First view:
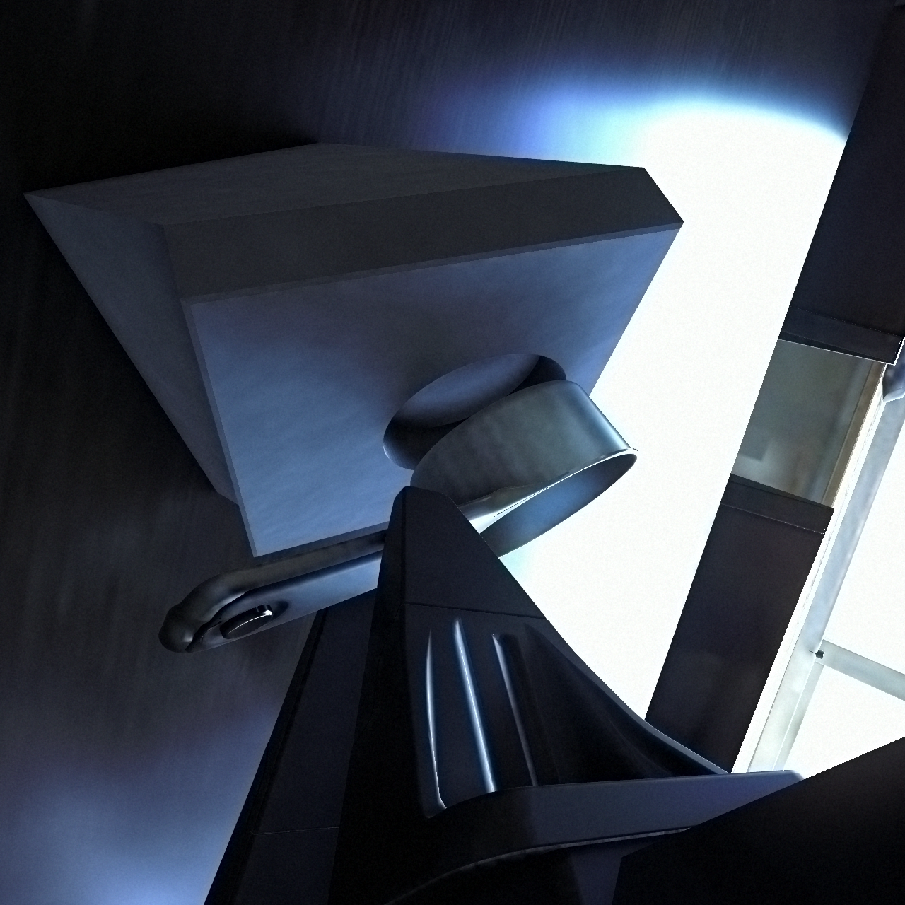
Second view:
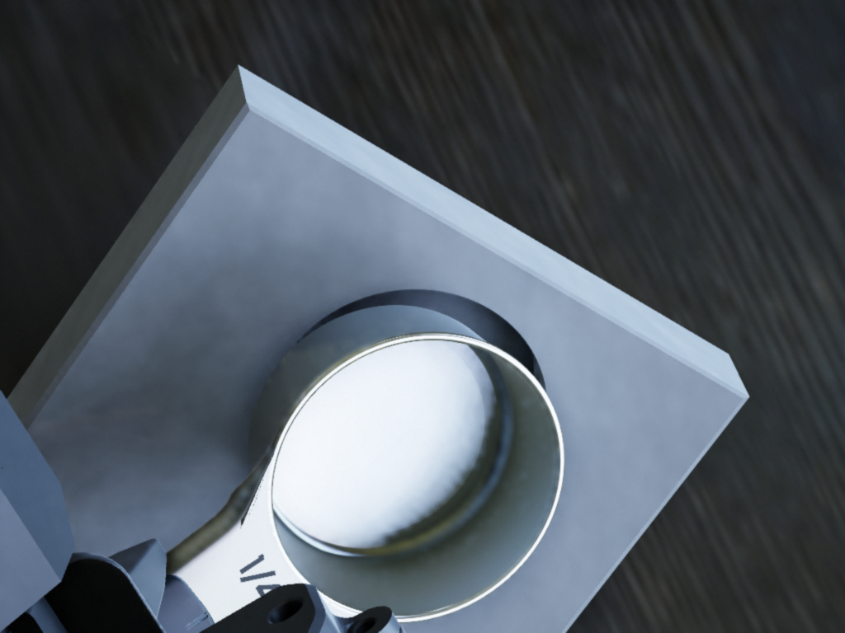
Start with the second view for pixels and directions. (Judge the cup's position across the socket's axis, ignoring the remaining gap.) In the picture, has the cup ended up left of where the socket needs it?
Yes
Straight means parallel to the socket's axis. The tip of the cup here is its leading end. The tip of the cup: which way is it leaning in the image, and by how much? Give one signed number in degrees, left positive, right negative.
11°
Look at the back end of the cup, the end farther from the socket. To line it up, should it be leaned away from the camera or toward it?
Away
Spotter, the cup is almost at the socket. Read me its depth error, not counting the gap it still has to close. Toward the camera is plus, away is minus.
+5.2 mm
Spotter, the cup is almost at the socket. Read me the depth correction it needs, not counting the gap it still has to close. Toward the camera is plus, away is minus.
-5.2 mm
